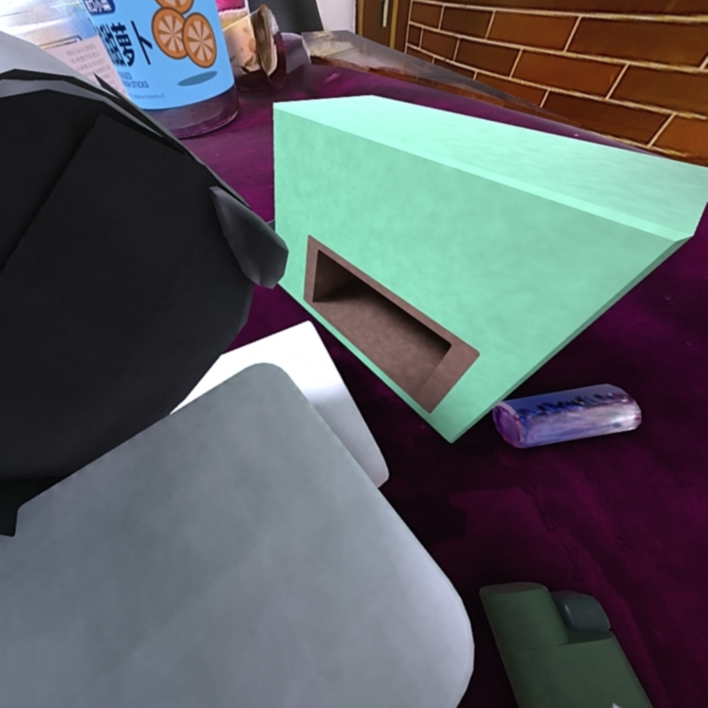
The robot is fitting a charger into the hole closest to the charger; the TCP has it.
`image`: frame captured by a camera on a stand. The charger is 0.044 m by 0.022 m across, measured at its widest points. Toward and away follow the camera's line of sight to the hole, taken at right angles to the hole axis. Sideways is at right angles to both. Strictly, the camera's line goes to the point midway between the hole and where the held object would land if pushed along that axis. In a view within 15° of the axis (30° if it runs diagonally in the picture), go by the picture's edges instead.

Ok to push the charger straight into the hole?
Not yet. Tilt the charger's back end 4.6° closer to the camera, pivoting on its leading end. Shift the charger 22.4 mm up in the image and 10.3 mm farther from the camera. Then guide it straight in.

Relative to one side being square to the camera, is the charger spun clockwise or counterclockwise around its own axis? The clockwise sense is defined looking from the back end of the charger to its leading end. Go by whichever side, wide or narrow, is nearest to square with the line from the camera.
counterclockwise
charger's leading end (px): (343,470)
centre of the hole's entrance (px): (364,318)
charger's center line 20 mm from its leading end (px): (243,563)
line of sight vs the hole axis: 52.3°
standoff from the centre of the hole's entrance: 33.6 mm
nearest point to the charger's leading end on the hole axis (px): (267,380)
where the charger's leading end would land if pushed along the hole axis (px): (445,371)
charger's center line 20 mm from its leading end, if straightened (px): (243,566)
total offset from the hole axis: 24.6 mm
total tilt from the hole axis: 4.6°
